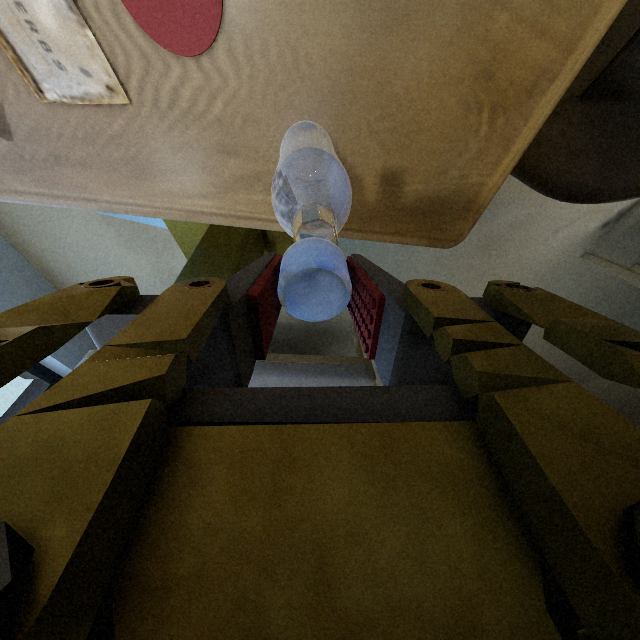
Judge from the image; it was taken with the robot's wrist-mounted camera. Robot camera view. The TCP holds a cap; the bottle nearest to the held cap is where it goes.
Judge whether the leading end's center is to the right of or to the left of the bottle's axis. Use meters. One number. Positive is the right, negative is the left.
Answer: -0.0025
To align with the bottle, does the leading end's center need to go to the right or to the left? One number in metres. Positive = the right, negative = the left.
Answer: 0.0025
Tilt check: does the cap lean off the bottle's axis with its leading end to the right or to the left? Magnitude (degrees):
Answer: 0°
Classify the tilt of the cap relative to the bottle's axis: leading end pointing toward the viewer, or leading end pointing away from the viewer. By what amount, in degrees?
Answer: away, 6°
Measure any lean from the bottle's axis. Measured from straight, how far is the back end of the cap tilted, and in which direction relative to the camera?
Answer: 6°, toward the camera
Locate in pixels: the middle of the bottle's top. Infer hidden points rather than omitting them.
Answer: (316, 241)
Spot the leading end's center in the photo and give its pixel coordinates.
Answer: (313, 269)
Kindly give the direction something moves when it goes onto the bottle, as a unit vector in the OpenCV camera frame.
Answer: [-0.06, -0.75, 0.66]
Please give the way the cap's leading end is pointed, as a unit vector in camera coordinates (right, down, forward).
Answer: [-0.04, -0.68, 0.73]
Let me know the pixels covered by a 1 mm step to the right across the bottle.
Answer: 1.7
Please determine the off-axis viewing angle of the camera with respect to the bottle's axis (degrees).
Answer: 29°
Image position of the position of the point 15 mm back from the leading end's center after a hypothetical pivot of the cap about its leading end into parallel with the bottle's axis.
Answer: (315, 289)
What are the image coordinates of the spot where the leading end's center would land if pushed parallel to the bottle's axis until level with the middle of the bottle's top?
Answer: (312, 241)
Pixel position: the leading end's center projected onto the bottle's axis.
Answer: (319, 269)
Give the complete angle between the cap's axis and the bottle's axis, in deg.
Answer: 6°
